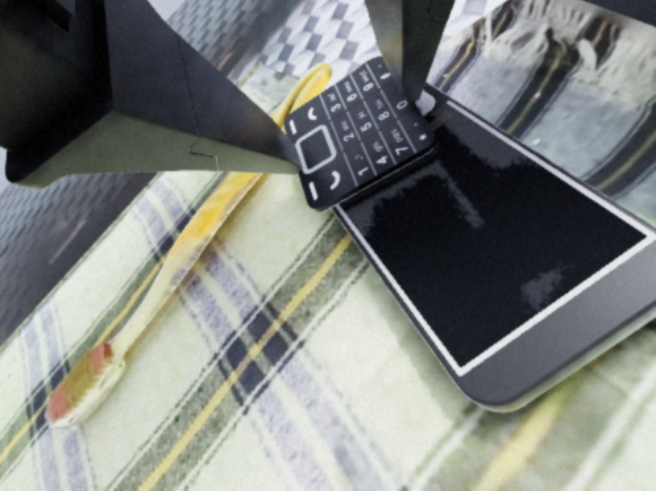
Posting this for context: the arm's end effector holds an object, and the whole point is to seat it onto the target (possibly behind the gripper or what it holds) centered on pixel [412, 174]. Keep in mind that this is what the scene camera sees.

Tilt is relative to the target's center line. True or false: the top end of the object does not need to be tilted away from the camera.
False
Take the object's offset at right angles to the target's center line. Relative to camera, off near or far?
Far
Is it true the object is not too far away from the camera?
No
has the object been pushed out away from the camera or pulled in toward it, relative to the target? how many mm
pushed out away from the camera, 26.8 mm
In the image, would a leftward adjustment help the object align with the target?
No
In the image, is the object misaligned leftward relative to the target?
Yes
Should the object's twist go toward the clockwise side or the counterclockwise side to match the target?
counterclockwise
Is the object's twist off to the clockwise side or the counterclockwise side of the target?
clockwise
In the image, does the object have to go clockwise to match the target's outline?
No.
